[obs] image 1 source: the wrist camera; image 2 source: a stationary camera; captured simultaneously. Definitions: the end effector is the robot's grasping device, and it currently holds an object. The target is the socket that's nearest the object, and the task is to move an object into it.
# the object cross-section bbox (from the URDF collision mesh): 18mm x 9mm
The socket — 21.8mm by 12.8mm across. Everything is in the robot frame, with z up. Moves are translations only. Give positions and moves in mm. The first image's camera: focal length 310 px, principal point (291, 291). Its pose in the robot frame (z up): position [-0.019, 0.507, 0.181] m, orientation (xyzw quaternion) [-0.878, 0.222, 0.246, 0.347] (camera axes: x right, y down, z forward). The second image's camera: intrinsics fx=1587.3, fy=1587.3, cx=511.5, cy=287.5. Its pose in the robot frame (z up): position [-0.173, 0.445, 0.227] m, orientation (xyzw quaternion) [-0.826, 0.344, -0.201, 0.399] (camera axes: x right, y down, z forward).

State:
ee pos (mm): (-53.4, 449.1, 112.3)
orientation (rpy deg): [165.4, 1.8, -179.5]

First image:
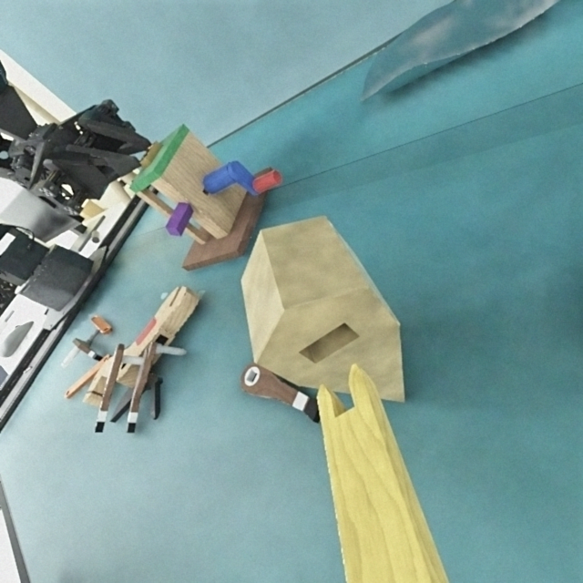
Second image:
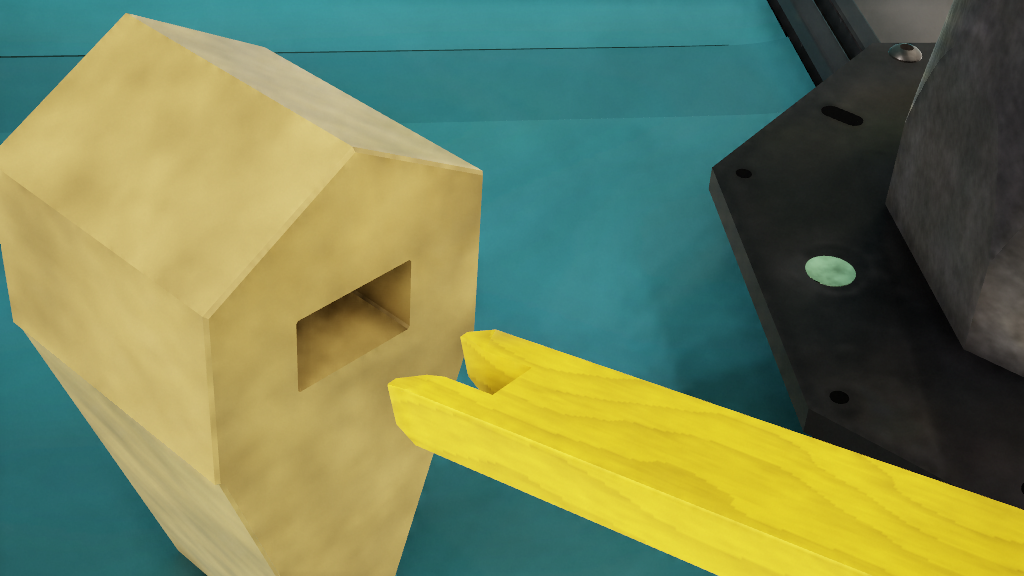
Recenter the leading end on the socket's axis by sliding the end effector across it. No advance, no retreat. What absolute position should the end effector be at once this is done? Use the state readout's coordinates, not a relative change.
(-53.3, 449.1, 112.2)
